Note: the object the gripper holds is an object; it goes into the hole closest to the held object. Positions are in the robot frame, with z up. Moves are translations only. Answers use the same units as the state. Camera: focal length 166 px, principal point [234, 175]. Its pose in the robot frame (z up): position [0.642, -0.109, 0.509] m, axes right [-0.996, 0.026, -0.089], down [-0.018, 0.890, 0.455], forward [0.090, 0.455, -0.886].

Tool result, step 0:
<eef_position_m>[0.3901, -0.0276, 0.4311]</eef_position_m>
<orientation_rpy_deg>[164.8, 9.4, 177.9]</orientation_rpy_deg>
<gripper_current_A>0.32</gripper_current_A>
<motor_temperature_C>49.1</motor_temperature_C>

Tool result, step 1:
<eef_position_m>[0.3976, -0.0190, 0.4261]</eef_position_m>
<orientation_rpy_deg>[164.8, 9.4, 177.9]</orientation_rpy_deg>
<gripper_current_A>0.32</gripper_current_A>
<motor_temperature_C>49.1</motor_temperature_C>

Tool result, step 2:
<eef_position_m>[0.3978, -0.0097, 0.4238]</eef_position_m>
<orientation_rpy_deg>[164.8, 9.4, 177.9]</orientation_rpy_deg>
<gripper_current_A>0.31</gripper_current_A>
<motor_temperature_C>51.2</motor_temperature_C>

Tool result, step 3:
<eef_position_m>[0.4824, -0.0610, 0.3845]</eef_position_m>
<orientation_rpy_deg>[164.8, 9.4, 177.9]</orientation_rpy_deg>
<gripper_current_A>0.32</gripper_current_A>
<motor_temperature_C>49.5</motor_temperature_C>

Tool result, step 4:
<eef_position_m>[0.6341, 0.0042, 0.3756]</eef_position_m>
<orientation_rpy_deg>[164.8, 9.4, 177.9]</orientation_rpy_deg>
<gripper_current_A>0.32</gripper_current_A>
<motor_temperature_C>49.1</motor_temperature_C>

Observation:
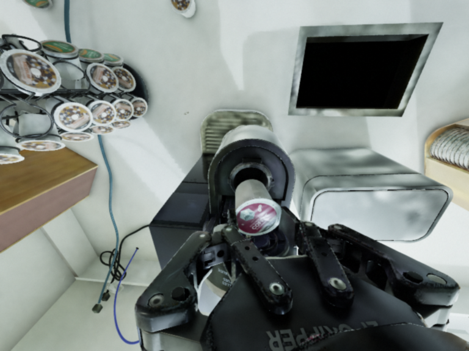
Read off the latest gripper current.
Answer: 0.32 A

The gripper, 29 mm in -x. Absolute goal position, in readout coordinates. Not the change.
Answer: [0.6051, 0.0042, 0.3756]
